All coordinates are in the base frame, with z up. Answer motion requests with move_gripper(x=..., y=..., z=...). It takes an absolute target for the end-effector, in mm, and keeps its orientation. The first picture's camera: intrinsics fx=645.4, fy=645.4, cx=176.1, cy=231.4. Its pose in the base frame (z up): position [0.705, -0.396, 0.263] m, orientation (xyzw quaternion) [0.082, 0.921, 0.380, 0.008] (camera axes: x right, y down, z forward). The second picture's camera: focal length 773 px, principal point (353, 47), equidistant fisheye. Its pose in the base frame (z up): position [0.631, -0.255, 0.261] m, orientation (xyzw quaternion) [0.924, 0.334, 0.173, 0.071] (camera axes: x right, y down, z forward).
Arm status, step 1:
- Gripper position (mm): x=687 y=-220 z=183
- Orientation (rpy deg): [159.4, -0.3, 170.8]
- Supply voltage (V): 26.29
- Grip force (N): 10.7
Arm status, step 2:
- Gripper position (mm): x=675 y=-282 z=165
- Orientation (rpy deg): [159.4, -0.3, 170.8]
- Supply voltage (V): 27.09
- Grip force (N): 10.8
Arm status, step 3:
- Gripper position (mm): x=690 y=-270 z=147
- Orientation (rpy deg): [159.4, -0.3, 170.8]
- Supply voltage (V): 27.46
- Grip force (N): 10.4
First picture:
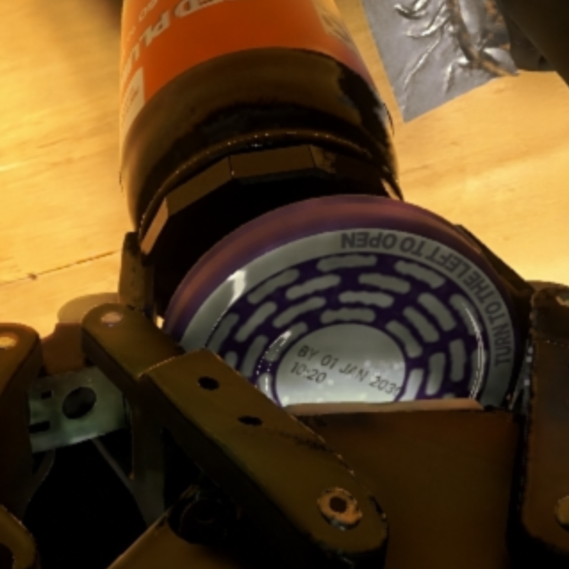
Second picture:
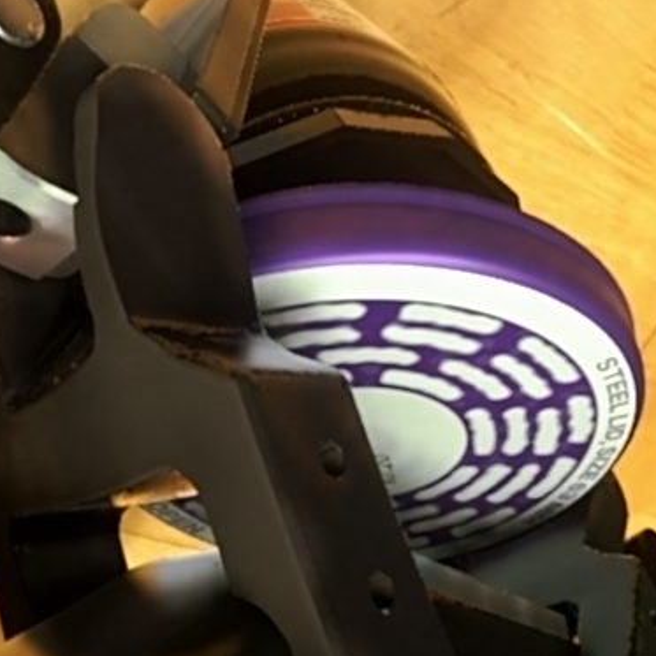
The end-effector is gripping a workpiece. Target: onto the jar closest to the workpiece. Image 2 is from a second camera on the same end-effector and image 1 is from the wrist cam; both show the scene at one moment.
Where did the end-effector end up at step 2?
x=675 y=-282 z=165

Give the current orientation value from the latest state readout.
[159.4, -0.3, 170.8]

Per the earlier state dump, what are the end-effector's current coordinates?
x=690 y=-270 z=147
